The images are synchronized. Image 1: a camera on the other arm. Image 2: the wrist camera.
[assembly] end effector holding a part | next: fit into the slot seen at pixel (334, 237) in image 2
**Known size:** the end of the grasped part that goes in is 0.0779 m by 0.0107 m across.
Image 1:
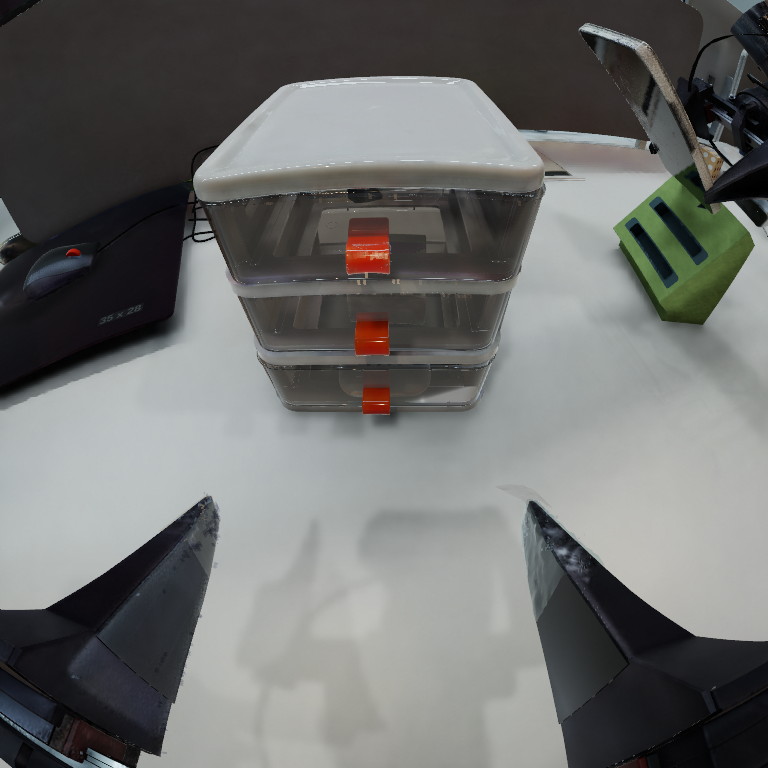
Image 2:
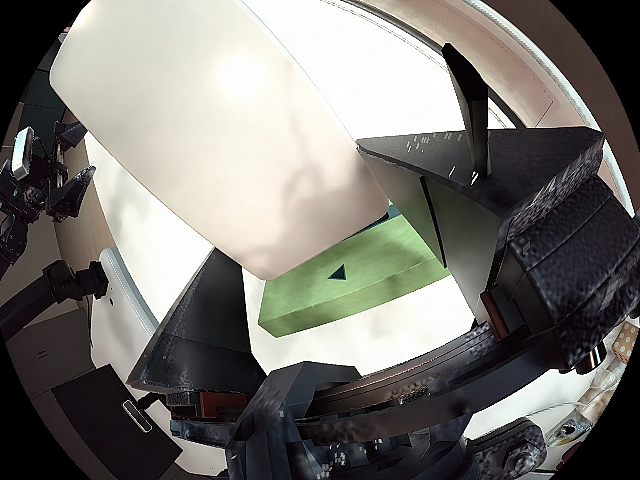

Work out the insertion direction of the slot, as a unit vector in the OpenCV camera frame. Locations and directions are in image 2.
[0.48, 0.71, 0.52]
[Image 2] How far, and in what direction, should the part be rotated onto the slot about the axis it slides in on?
2 degrees clockwise
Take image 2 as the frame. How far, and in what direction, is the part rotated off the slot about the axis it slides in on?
2 degrees counterclockwise
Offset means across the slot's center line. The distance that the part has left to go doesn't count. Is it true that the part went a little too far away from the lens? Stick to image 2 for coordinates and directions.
No
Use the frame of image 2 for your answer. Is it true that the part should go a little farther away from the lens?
Yes
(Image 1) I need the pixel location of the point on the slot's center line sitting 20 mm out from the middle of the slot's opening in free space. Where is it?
(668, 214)
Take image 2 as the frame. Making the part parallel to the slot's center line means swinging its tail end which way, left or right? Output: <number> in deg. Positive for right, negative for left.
8
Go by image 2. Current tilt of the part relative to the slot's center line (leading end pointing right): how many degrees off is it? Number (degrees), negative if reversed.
8
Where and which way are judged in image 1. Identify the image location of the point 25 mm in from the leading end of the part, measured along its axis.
(685, 170)
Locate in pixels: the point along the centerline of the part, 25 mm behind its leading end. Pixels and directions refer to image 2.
(292, 213)
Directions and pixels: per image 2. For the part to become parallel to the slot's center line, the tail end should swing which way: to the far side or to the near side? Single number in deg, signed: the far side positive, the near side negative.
5
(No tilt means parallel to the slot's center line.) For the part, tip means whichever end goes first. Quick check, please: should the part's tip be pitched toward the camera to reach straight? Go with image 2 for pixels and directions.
Yes
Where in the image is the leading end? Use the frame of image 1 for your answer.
(692, 188)
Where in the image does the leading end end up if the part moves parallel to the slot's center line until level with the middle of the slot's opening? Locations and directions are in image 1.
(702, 203)
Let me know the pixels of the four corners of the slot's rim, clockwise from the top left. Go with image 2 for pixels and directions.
(286, 254), (385, 208), (390, 217), (284, 264)
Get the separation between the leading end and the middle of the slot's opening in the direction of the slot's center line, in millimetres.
21.8 mm
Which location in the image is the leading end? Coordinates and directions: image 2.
(324, 245)
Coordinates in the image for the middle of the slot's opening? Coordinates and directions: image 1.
(677, 227)
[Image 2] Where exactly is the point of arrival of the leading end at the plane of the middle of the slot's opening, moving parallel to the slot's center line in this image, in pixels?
(342, 272)
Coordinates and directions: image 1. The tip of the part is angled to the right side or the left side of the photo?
It is angled to the left side.
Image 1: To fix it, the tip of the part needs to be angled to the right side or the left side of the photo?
It needs to be angled to the right side.
